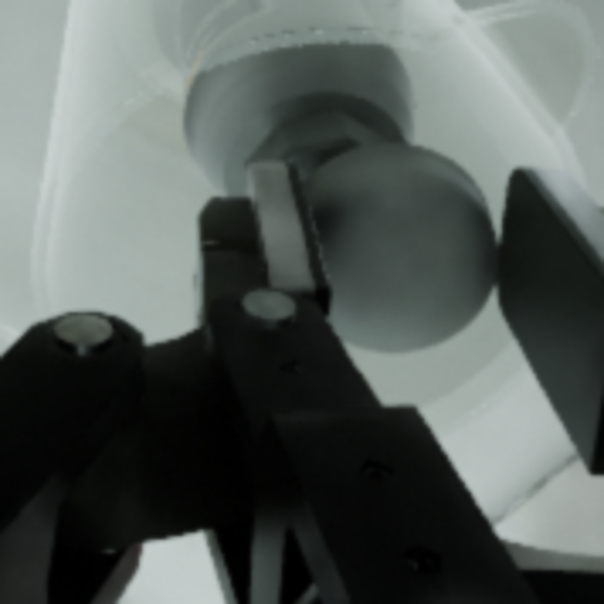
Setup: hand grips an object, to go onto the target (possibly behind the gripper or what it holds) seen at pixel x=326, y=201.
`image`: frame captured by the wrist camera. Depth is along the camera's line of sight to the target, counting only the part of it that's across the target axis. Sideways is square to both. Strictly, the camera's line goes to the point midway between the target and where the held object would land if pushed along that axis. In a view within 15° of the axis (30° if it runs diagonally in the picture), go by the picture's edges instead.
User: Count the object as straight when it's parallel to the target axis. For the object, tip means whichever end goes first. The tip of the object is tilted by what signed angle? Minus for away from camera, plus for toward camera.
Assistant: -11.0°
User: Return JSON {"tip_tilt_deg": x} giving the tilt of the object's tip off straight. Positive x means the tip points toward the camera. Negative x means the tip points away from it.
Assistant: {"tip_tilt_deg": -11.0}
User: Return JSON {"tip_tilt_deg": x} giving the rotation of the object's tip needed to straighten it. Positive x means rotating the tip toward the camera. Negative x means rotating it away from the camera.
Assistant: {"tip_tilt_deg": 11.0}
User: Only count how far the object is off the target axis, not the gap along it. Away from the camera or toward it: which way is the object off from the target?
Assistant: toward
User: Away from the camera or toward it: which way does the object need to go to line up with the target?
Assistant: away
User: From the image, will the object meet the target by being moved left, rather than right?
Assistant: Yes
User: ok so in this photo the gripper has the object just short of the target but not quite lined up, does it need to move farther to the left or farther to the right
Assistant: farther to the left
